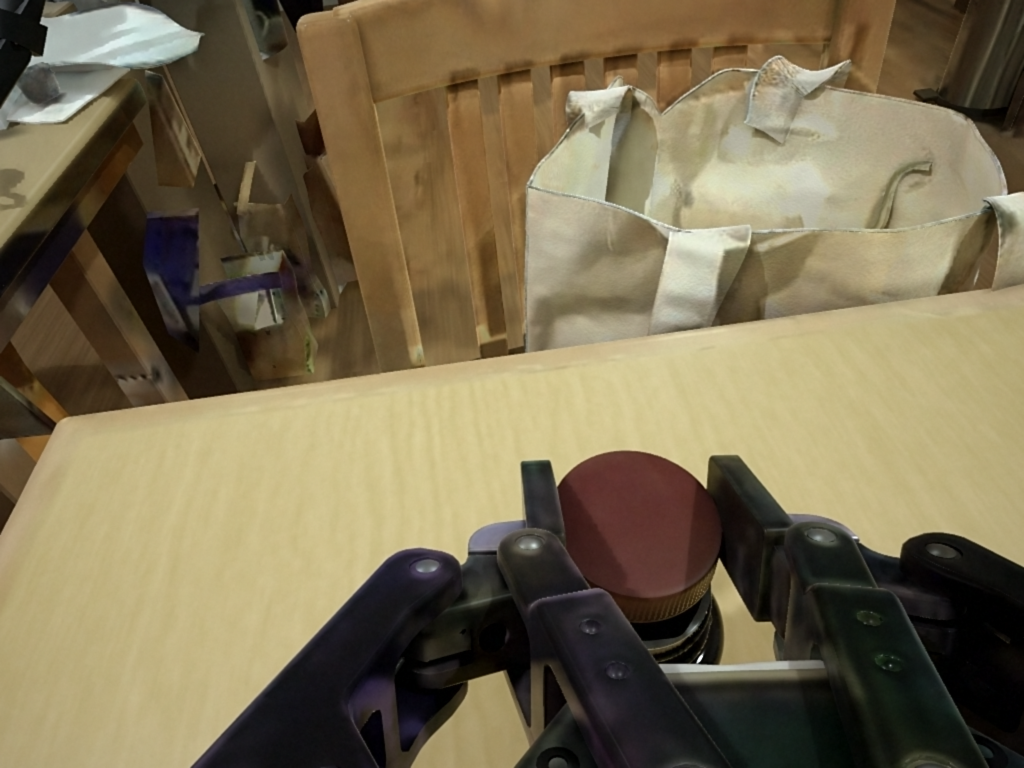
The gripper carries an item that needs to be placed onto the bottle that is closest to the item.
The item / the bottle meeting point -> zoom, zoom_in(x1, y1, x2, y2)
zoom_in(460, 410, 780, 730)
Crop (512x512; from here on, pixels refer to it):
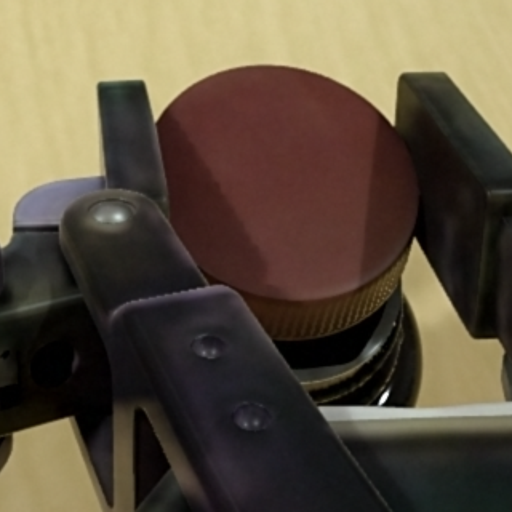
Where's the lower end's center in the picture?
[271, 209]
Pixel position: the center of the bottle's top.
[284, 270]
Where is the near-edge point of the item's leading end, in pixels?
[259, 338]
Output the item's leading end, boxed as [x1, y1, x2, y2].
[135, 98, 410, 341]
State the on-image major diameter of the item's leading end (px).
280 px
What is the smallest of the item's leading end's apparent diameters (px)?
235 px
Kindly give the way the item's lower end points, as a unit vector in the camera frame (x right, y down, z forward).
[0.01, 0.69, 0.73]
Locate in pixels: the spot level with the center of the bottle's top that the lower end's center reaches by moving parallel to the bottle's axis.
[269, 233]
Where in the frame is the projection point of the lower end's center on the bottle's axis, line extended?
[286, 247]
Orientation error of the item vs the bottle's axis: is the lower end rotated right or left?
Left
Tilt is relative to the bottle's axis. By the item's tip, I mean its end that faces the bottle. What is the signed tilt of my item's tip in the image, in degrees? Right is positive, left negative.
-5°
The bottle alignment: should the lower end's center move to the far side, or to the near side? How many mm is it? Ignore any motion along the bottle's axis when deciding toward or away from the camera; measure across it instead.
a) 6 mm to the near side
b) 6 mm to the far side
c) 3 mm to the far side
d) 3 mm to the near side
a
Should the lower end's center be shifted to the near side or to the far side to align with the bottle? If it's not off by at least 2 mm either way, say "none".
Near side
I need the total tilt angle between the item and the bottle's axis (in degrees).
5 degrees
